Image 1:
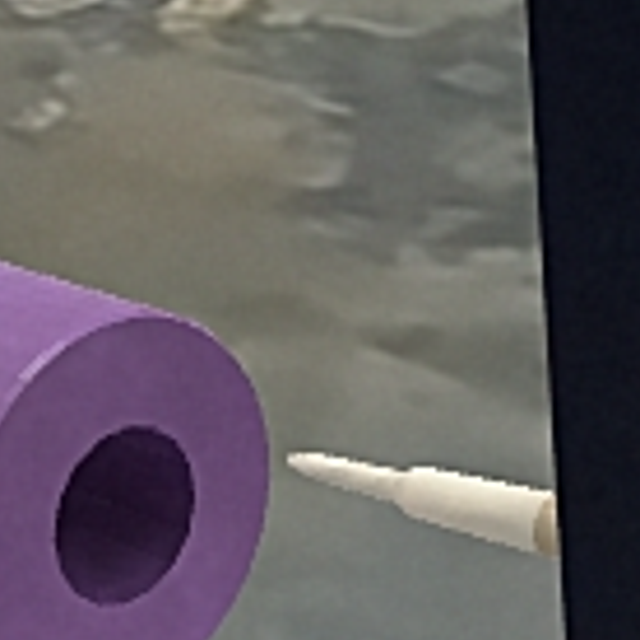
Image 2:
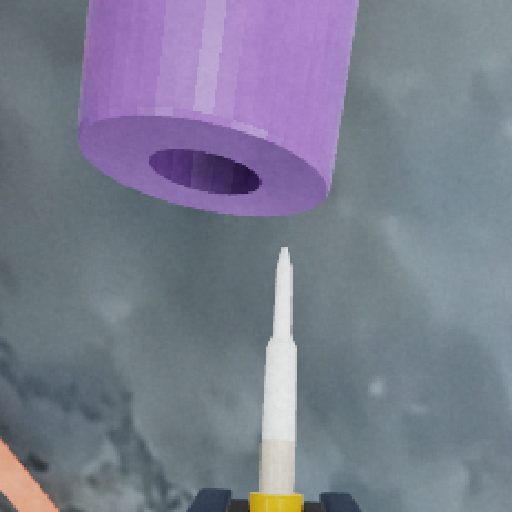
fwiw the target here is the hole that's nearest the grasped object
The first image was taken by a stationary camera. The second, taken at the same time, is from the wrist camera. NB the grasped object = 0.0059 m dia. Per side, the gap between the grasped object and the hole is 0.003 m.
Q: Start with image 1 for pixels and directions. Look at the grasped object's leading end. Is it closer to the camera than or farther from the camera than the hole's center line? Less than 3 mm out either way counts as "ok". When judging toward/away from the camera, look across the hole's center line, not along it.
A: farther
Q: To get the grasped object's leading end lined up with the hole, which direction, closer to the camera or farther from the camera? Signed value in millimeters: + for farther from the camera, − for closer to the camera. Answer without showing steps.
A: -6.2
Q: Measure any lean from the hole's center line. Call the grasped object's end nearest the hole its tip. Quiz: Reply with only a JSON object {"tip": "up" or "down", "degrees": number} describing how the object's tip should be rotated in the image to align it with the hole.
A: {"tip": "up", "degrees": 4.2}
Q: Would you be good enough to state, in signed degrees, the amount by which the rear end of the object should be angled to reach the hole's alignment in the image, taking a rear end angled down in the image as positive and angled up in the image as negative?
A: +4.2°
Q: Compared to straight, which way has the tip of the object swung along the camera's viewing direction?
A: Toward the camera
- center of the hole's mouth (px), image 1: (126, 516)
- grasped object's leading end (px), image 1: (290, 460)
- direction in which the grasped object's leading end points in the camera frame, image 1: [-0.84, -0.23, 0.50]
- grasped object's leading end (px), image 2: (284, 248)
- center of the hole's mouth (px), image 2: (205, 173)
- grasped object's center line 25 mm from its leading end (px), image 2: (276, 484)
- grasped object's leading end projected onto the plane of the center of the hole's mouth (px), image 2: (293, 187)
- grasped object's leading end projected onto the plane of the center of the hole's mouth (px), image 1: (225, 438)
